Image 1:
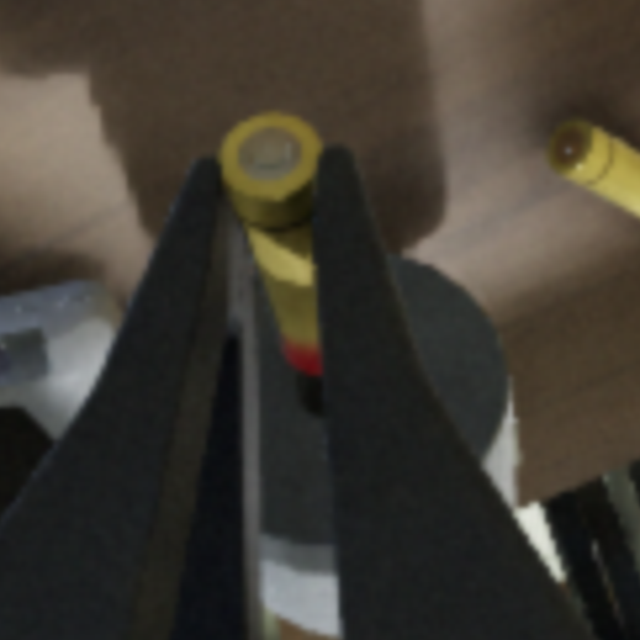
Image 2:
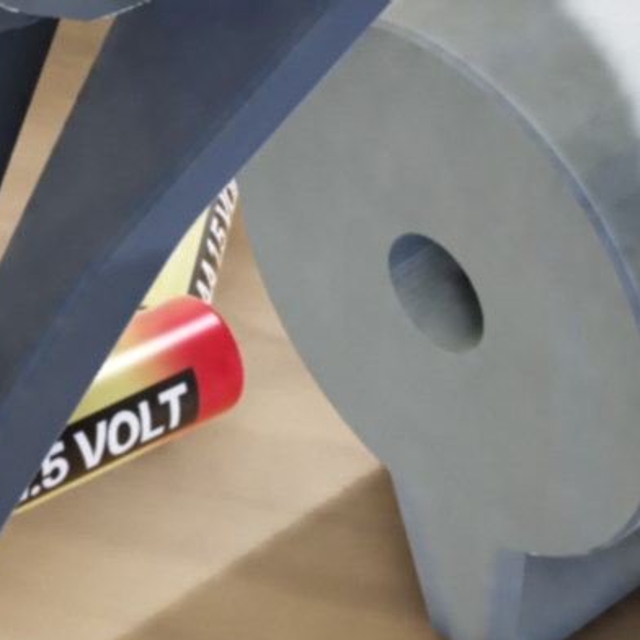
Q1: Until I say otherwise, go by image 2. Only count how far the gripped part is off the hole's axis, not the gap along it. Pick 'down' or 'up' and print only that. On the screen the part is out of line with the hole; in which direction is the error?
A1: up
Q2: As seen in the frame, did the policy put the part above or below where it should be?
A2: Above
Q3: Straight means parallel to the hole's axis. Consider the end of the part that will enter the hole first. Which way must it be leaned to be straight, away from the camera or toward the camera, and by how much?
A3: Toward the camera, 5.1°
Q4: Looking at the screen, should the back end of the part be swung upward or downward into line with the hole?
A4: downward
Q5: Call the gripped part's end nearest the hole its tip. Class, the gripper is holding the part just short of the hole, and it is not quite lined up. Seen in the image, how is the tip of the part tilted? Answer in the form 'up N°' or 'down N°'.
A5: down 5.8°
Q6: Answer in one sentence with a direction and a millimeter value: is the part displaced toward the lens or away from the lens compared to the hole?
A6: It is displaced 5.3 mm toward the lens.
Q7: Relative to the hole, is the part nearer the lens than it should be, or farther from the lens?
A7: Nearer
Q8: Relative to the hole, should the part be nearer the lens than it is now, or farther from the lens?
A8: Farther
